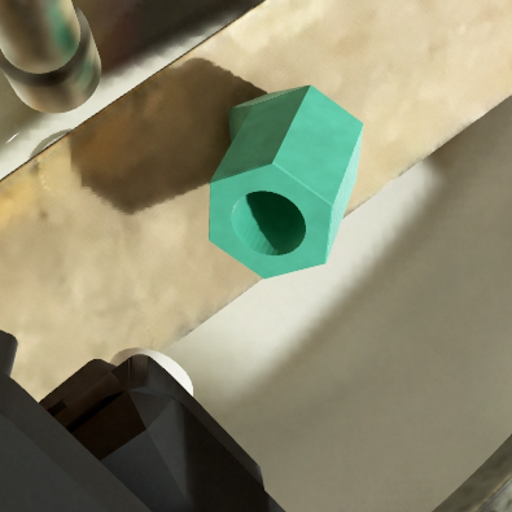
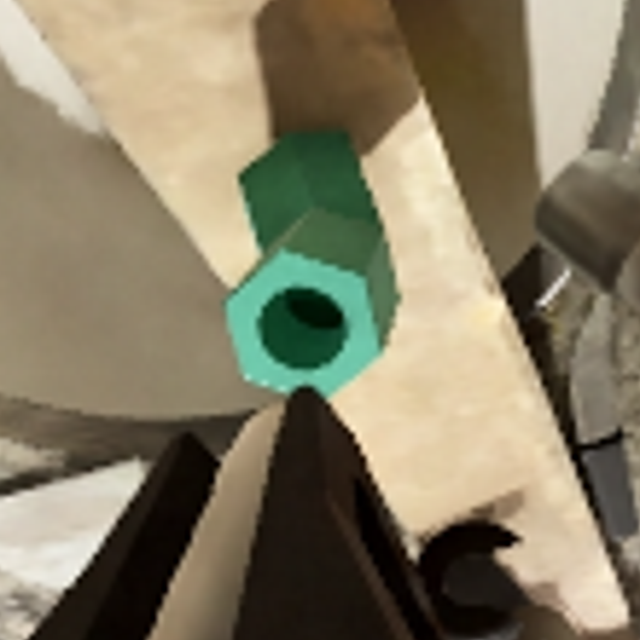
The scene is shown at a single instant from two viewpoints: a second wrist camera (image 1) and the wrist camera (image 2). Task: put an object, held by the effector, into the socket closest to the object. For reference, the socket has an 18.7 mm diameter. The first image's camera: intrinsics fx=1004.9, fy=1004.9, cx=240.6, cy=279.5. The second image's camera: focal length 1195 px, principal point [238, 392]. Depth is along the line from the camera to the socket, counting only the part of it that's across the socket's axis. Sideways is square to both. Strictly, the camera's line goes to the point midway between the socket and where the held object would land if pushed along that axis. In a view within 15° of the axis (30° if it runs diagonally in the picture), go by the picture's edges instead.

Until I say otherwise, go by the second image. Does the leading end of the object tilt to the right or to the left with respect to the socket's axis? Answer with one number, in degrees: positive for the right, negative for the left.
1
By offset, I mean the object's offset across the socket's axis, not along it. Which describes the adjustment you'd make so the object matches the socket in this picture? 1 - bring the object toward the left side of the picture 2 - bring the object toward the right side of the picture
1
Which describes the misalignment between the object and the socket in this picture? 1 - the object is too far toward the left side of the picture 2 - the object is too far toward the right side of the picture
2
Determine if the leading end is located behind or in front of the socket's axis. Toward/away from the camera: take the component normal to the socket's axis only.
in front
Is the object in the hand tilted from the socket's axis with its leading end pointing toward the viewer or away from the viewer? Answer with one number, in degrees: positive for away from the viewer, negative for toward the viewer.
0
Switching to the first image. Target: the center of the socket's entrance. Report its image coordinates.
[268, 223]
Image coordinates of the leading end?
[150, 382]
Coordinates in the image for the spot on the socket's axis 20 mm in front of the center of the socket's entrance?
[246, 272]
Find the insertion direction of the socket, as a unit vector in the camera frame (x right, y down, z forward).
[0.27, -0.59, 0.76]
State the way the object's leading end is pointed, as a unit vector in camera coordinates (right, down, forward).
[0.28, -0.60, 0.75]
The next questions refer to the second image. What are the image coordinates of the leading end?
[292, 456]
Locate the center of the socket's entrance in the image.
[302, 329]
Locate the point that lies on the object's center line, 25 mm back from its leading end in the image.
[255, 529]
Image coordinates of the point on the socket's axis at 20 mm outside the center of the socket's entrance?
[284, 361]
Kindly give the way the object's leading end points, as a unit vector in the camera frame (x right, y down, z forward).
[0.23, -0.34, 0.91]
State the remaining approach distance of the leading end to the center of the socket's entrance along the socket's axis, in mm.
69.1 mm
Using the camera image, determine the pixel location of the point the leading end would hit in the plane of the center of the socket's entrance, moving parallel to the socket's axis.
[351, 319]
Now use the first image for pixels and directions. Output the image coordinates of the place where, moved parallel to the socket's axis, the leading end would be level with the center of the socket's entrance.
[248, 188]
